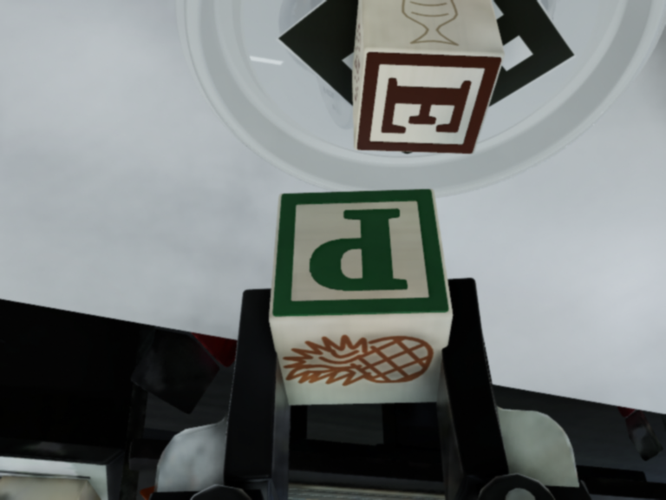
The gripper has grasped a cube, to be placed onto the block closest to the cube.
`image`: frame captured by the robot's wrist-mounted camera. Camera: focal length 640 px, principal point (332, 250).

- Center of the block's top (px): (424, 107)
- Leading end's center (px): (357, 240)
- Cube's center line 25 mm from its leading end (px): (360, 343)
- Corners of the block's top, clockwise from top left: (363, 49), (507, 55), (474, 156), (353, 152)
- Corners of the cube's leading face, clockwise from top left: (278, 190), (434, 186), (424, 283), (292, 286)
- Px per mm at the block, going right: 4.5
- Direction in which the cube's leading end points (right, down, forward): [0.00, -0.75, 0.66]
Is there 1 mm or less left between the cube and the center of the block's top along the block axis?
No
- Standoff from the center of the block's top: 31.3 mm
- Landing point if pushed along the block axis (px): (354, 133)
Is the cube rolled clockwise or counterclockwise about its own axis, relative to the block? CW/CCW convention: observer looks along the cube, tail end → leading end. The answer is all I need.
Counterclockwise
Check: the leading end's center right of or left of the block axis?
Left
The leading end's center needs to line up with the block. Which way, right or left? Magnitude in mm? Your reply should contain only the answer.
Right, 16.3 mm
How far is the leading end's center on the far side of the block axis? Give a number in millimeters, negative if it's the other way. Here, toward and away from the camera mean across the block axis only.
6.1
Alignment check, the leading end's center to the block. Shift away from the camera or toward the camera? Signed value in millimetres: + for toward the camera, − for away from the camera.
6.1
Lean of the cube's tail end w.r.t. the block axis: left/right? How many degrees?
Right, 0.7°
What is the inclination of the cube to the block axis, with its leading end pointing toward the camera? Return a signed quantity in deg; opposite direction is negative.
-5.3
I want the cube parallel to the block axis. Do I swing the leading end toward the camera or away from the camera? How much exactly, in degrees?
Toward, 5.3°
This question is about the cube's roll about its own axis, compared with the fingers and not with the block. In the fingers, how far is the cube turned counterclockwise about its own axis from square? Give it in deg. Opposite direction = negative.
-0.7
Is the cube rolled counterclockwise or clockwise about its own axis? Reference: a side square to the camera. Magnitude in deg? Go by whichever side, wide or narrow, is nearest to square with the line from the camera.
Clockwise, 0.5°
